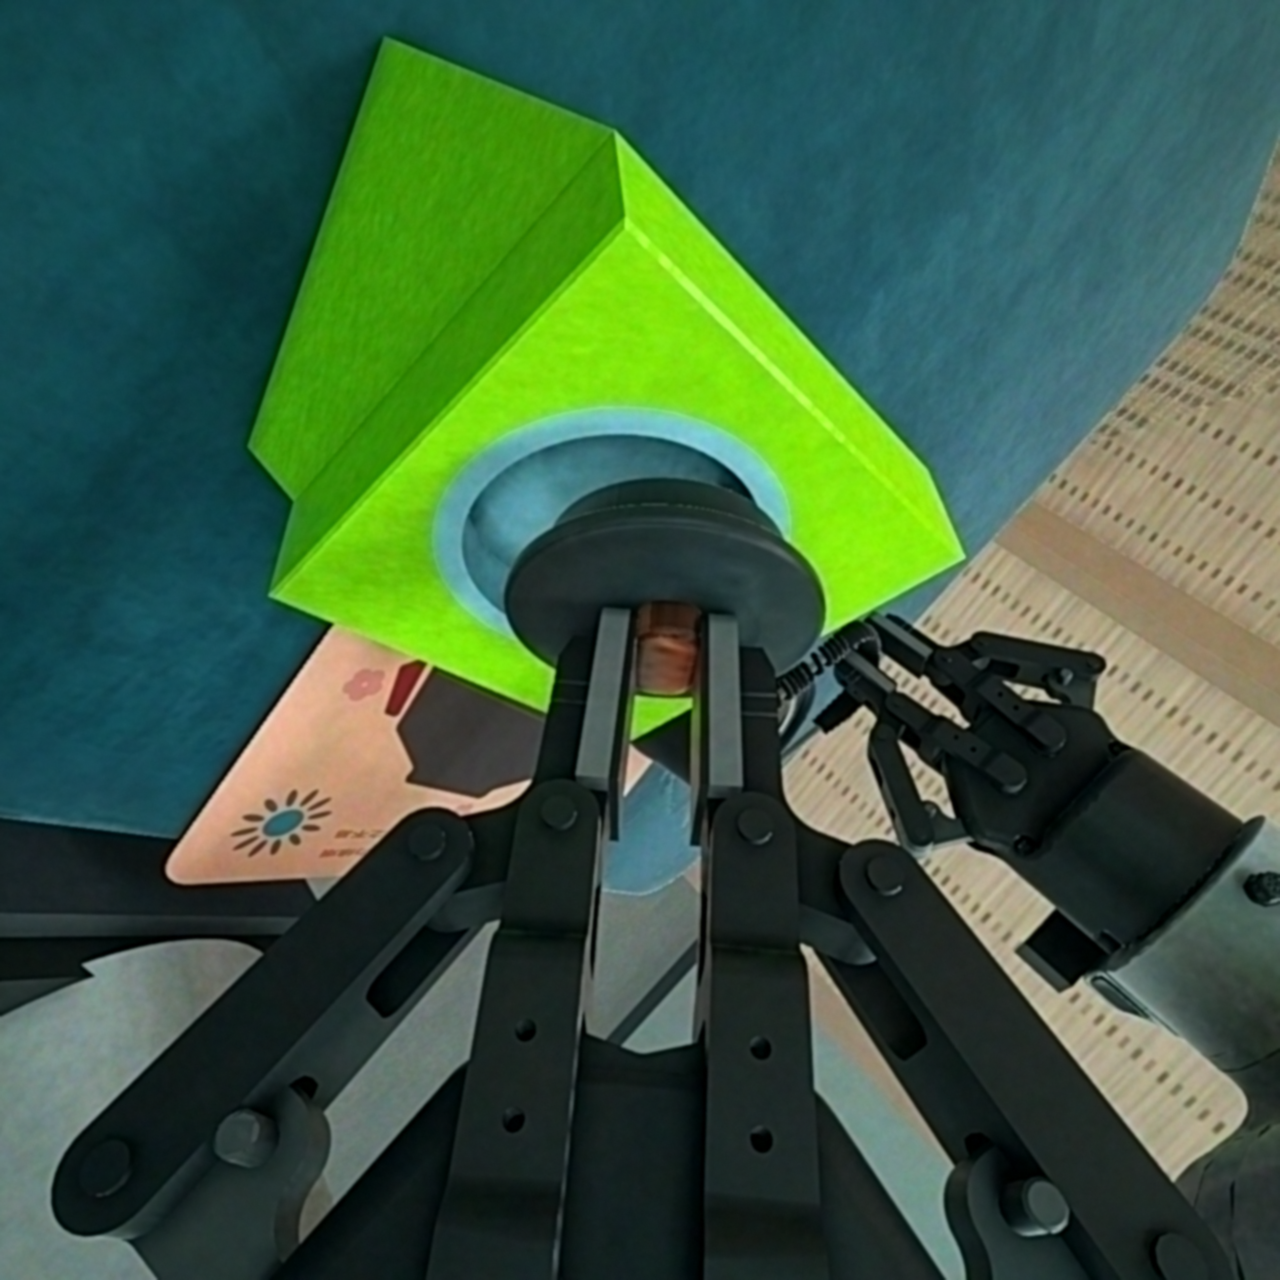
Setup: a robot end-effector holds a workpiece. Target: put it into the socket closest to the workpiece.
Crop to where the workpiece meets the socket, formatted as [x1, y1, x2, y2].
[410, 230, 1090, 910]
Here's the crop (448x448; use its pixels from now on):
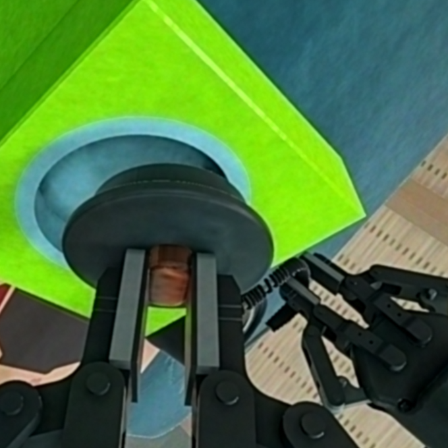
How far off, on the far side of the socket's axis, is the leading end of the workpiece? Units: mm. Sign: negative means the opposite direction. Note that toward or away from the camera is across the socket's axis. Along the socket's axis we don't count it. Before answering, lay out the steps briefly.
Leading end at (168, 217), socket at (134, 213)
Gap along the axis ≈ 5.0 mm
Pushed straight in, it lands at (167, 205)
Its miss has a component of 4.3 px to the near side
Scale that way ≈ 2.15 px/mm
Offset = 4.3 / 2.15 = 2.0 mm
Final answer: -2.0
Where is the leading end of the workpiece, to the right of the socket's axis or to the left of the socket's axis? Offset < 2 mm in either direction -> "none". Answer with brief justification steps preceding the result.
Leading end at (168, 217), socket at (134, 213)
Gap along the axis ≈ 5.0 mm
Pushed straight in, it lands at (167, 205)
Its miss has a component of 33.5 px right
Scale that way ≈ 3.14 px/mm
Offset = 33.5 / 3.14 = 10.7 mm
Final answer: Right
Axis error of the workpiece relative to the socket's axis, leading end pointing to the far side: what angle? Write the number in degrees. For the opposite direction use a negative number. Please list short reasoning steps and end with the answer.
If it were straight, the workpiece would be seen about 48° from end-on
It's seen about 52° from end-on
Its back end leans 52 - 48 = 4° to the far side, so its leading end points to the near side
Final answer: -4
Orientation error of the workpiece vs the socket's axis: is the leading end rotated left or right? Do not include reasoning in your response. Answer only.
Right
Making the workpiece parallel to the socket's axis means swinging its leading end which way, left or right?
Left
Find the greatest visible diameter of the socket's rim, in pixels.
198 px
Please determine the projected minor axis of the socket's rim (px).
137 px
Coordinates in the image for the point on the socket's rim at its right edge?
(232, 203)
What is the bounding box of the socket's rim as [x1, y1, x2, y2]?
[33, 134, 232, 271]
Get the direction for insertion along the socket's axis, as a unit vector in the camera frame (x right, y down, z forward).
[-0.07, -0.80, 0.59]
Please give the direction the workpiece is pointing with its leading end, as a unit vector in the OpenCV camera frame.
[0.06, -0.85, 0.53]
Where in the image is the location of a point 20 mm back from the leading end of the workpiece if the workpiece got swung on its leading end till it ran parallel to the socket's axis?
(175, 269)
